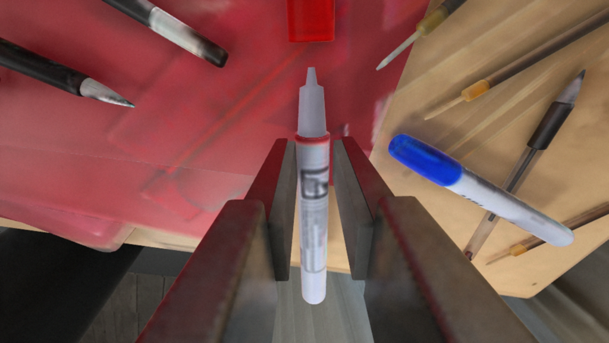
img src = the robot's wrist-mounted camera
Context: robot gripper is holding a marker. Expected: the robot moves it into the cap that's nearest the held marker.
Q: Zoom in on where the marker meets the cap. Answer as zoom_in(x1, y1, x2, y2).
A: zoom_in(220, 10, 390, 180)
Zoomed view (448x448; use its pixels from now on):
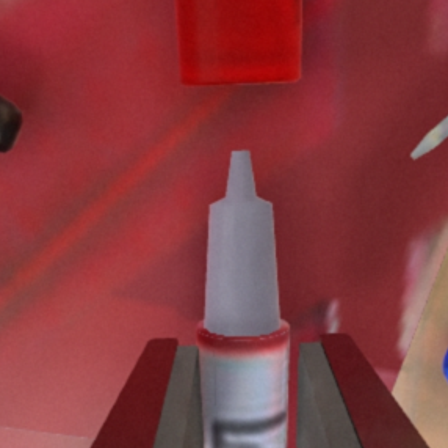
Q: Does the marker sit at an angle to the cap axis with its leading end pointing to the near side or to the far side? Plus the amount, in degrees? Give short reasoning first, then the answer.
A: Leading end at (240, 150)
30 mm back along its center line: (240, 360)
If it were straight, that would be at (244, 354)
The difference has a component of 6.2 px to the near side
At about 2.53 px/mm, that's 6.2 / 2.53 = 2.5 mm
Its back end leans asin(2.5 / 30) = 5° that way, so its leading end points to the far side
So: Far side, 5°
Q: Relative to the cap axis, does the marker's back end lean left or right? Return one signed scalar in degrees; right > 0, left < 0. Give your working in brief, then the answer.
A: Leading end at (240, 150)
30 mm back along its center line: (240, 360)
If it were straight, that would be at (244, 354)
The difference has a component of 3.5 px left
At about 6.22 px/mm, that's 3.5 / 6.22 = 0.6 mm
Its back end leans asin(0.6 / 30) = 1° that way, so its leading end points right
So: -1
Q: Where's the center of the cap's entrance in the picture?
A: (240, 84)
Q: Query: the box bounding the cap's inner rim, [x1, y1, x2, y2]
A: [189, 82, 291, 86]
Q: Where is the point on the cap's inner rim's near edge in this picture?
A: (240, 84)
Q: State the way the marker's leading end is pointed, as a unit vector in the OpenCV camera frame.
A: [-0.01, -0.90, -0.43]
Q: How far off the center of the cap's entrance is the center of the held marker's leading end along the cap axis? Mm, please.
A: 7.8 mm
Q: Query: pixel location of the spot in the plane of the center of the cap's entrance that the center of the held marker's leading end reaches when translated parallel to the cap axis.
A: (239, 84)
